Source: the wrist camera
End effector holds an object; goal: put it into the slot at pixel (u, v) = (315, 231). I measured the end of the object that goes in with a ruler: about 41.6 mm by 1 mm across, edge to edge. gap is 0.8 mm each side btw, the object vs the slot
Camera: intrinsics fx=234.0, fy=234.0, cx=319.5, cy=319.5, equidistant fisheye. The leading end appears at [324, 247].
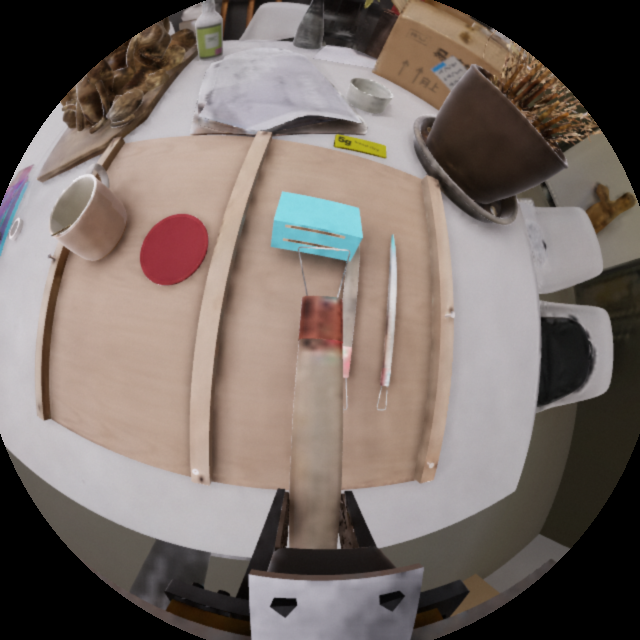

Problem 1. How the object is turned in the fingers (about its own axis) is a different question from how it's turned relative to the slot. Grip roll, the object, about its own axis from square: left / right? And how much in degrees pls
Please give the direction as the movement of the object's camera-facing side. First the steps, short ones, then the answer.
Across its leading end, its midline runs from [298, 246] to [349, 250]
Square in the fingers, that would run from [298, 246] to [349, 249]
So it's rolled about 0°
Answer: 0°
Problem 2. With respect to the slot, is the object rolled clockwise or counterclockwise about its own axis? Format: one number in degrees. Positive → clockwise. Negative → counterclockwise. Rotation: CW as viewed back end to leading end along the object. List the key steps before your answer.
Across its leading end, its midline runs from [298, 246] to [349, 250]
Matched to the slot, that would run from [299, 243] to [348, 253]
So it's rolled about 10° counterclockwise
Answer: -10
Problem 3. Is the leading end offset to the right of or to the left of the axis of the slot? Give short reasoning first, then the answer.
Leading end at [324, 247], slot at [315, 231]
Gap along the axis ≈ 23.0 mm
Pushed straight in, it lands at [325, 229]
Its miss has a component of 9.4 px right
Scale that way ≈ 1.17 px/mm
Offset = 9.4 / 1.17 = 8.0 mm
Answer: right
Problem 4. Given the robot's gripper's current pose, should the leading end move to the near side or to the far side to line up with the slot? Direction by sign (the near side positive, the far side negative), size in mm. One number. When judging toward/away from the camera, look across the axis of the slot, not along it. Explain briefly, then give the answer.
Leading end at [324, 247], slot at [315, 231]
Gap along the axis ≈ 23.0 mm
Pushed straight in, it lands at [325, 229]
Its miss has a component of 2.3 px to the near side
Scale that way ≈ 0.86 px/mm
Offset = 2.3 / 0.86 = 2.7 mm
Answer: -2.7
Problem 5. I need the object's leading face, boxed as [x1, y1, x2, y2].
[298, 245, 349, 250]
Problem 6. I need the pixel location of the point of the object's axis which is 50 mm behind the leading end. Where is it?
[322, 301]
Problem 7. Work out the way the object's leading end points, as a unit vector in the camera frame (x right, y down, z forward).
[0.04, -0.89, 0.46]
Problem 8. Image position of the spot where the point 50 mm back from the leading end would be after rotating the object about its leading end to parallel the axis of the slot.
[322, 301]
